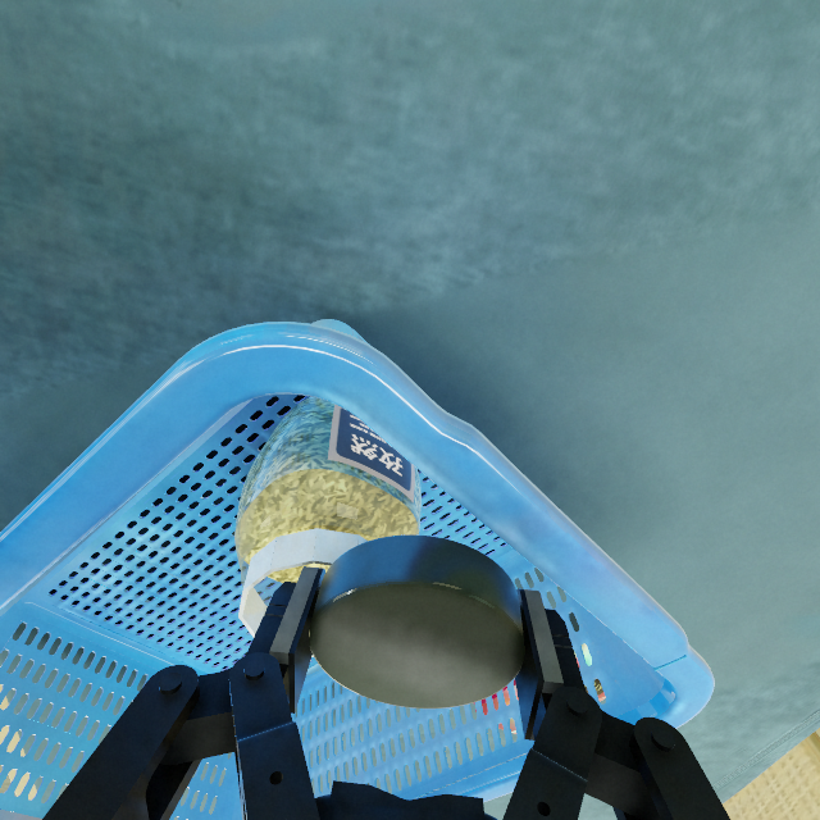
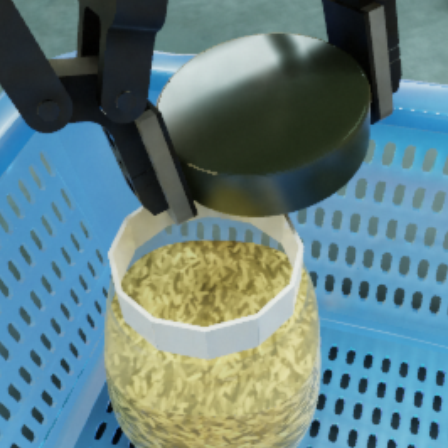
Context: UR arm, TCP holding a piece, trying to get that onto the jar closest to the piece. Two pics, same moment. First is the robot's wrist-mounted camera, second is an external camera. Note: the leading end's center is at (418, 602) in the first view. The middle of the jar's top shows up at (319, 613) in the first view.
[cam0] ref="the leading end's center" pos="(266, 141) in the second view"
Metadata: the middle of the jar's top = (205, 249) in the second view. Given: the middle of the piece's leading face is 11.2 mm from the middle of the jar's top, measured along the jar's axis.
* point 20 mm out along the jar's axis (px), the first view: (313, 667)
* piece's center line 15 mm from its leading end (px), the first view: (415, 645)
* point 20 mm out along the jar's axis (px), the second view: (200, 201)
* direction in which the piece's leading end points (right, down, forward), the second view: [0.15, 0.59, 0.79]
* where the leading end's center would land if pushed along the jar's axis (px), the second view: (266, 167)
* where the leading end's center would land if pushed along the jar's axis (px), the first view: (416, 574)
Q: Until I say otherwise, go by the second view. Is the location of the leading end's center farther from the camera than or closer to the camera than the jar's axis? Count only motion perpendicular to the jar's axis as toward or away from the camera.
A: farther
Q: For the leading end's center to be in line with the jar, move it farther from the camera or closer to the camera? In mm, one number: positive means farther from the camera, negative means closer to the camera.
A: -34.9
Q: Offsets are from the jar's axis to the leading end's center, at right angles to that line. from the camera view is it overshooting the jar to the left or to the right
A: to the right
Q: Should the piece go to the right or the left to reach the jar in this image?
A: The left
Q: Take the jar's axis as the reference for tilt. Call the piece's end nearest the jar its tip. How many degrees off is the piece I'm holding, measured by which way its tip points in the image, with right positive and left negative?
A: 7°
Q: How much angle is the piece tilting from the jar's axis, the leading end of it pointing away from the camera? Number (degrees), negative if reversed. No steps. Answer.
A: 3
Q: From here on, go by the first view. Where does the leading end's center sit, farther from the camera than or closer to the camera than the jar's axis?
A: closer
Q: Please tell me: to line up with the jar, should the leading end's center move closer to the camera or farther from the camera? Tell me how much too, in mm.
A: farther, 21.7 mm
